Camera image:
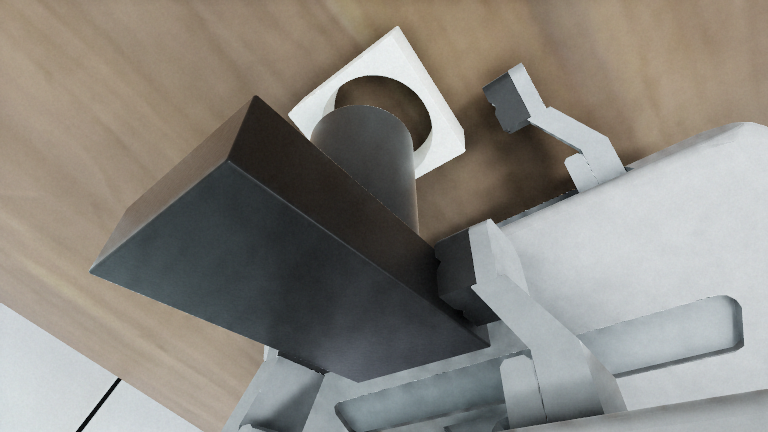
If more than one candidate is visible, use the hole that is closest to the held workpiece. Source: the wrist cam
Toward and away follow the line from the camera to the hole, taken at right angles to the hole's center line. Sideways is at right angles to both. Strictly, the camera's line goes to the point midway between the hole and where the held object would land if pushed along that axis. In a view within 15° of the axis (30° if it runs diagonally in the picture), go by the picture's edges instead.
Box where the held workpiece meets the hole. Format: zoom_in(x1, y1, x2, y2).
zoom_in(80, 32, 480, 432)
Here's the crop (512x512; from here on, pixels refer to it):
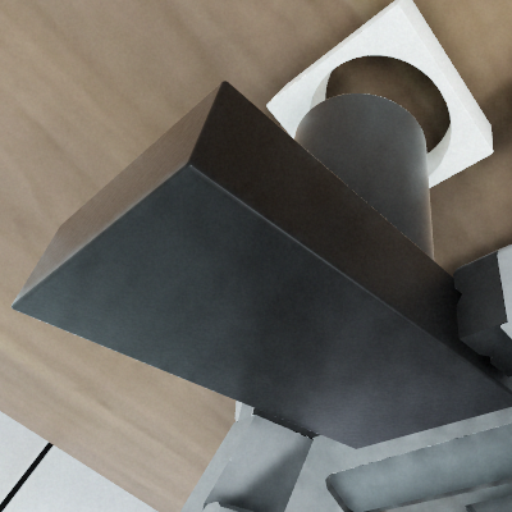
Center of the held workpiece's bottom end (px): (360,149)
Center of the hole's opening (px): (378,129)
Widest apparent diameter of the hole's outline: 145 px
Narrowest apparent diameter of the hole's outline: 133 px
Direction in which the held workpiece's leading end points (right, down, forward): [0.01, -0.75, 0.66]
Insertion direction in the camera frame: [0.14, -0.56, 0.81]
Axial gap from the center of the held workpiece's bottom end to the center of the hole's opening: 9.3 mm
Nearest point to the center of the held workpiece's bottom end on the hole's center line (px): (373,142)
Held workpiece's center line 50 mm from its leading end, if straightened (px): (311,259)
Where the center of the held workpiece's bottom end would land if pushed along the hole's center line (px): (366,136)
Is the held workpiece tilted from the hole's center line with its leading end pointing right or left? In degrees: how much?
Left, 12.3 degrees
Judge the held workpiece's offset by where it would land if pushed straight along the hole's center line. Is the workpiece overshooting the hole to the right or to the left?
left
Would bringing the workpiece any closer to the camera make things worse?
No
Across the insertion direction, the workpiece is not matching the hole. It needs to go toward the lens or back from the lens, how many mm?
Toward the lens, 3.6 mm.
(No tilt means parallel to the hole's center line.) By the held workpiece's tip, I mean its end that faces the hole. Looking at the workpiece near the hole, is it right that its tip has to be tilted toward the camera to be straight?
No
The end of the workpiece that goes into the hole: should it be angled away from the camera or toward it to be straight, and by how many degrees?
Away from the camera, 9.9°
